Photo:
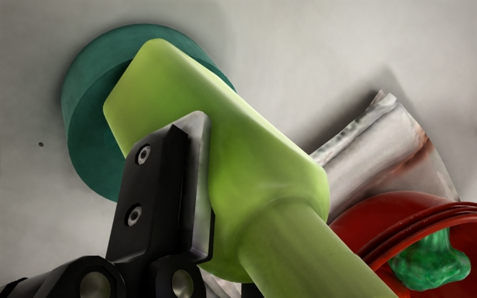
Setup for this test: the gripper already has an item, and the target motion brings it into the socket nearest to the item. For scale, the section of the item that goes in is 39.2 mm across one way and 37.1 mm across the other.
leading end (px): x=165, y=97
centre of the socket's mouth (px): x=161, y=137
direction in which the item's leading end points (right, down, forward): [-0.41, -0.47, 0.78]
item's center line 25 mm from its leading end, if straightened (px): x=183, y=129
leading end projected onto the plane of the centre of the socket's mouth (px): x=158, y=84
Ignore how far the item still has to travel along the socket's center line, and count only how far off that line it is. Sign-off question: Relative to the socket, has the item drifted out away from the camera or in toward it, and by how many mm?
In toward the camera, 23.6 mm
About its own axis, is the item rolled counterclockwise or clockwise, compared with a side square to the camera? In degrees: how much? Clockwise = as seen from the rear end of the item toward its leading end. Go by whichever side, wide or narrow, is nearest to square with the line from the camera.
20° counterclockwise
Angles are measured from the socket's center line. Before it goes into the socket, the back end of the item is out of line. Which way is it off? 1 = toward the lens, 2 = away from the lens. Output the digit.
1
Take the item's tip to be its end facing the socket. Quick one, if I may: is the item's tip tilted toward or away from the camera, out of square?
Away
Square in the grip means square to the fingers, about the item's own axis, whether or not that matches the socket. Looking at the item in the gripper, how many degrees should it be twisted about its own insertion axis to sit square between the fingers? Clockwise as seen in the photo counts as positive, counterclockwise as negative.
4°
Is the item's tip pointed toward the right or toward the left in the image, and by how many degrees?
Toward the left, 3°
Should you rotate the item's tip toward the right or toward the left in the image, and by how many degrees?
Toward the right, 3°
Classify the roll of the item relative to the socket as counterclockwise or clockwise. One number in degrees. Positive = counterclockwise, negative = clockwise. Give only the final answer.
16
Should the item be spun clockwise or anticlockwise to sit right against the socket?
clockwise
